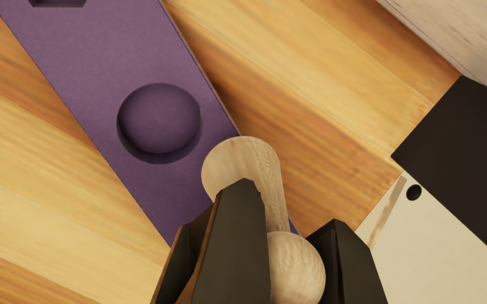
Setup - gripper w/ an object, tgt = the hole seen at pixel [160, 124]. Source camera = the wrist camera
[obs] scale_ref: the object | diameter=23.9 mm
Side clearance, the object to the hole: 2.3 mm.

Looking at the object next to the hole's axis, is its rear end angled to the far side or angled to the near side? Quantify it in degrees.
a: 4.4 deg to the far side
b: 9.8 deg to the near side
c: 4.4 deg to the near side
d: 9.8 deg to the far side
a

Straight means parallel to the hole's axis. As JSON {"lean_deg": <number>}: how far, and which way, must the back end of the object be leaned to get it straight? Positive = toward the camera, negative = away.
{"lean_deg": 4.4}

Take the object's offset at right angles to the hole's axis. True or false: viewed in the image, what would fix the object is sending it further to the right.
False

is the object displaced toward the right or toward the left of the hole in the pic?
toward the right

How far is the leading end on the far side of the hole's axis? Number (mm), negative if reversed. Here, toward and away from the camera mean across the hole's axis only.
12.1
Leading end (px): (240, 171)
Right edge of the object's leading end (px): (278, 160)
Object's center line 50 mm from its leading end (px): (279, 276)
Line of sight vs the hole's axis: 19.1 deg
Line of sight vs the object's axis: 30.0 deg
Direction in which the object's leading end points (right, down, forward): [-0.18, -0.44, 0.88]
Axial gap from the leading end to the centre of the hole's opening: 25.8 mm
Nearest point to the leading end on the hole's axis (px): (164, 153)
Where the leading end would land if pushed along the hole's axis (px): (227, 141)
